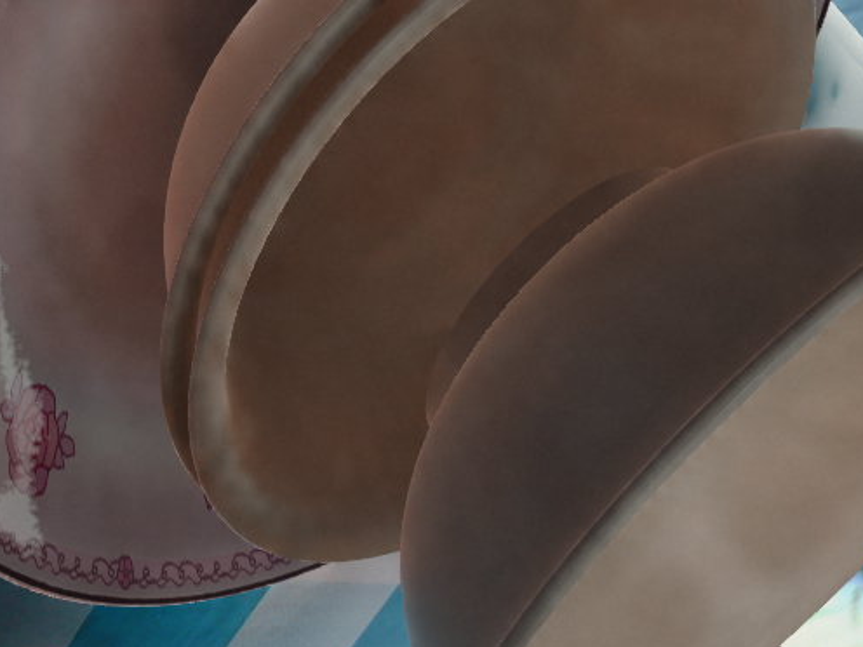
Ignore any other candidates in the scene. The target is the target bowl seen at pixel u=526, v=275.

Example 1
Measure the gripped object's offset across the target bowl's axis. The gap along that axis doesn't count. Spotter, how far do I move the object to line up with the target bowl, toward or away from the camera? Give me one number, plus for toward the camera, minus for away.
-10.7 mm
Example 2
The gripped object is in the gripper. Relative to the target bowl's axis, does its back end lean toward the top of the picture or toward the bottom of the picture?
Down
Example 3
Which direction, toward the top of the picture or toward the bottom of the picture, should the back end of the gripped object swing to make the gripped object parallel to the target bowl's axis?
Up
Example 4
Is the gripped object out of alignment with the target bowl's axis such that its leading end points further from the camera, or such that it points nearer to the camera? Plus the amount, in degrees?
Nearer, 4°
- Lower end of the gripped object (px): [563, 314]
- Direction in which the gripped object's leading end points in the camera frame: [-0.63, -0.68, 0.37]
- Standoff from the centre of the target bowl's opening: 14.7 mm
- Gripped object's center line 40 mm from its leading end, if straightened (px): [776, 504]
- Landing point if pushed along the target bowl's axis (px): [495, 252]
